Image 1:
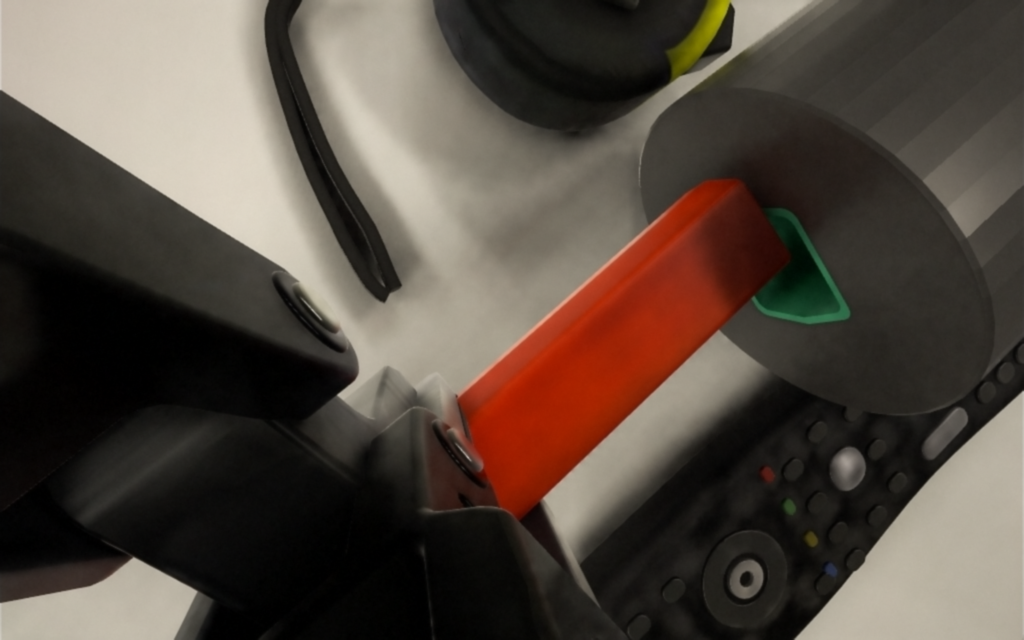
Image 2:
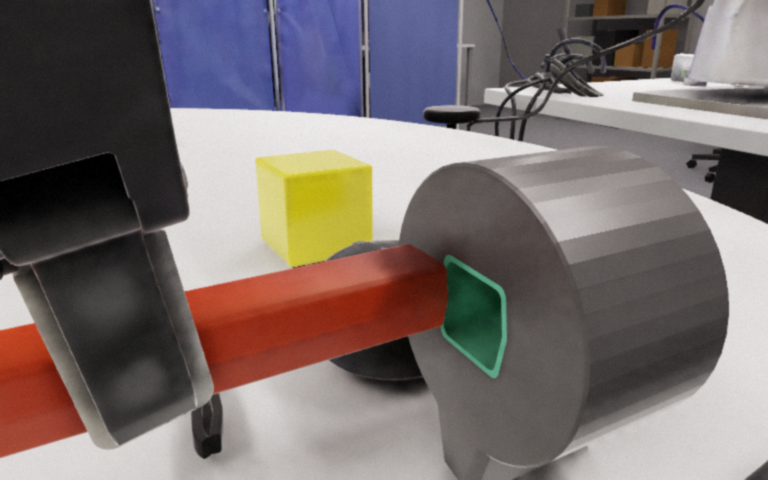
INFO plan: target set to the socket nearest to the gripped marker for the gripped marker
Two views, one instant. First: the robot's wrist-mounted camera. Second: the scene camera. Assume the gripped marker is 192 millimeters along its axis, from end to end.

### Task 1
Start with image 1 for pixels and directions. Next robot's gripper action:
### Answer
Swing the gripped marker's tail end 3 deg toward the top of the picture, pivoting on its leading end. Shift the gripped marker 11 mm toward the bottom of the picture and 8 mm further from the camera. Then guide it straight in.
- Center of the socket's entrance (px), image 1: (774, 267)
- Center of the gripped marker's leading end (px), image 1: (736, 224)
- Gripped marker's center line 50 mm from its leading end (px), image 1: (533, 410)
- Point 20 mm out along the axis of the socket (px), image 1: (701, 330)
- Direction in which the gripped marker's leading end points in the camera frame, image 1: [0.74, -0.64, 0.19]
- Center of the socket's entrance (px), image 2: (470, 314)
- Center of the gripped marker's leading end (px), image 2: (425, 283)
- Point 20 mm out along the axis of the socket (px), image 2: (398, 333)
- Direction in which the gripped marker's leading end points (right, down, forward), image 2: [0.86, -0.17, 0.48]
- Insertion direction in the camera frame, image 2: [0.88, -0.16, 0.44]
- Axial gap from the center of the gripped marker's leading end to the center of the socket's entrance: 5 mm
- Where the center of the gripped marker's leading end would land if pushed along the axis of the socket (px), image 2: (441, 280)
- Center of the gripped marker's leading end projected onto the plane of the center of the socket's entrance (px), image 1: (754, 209)
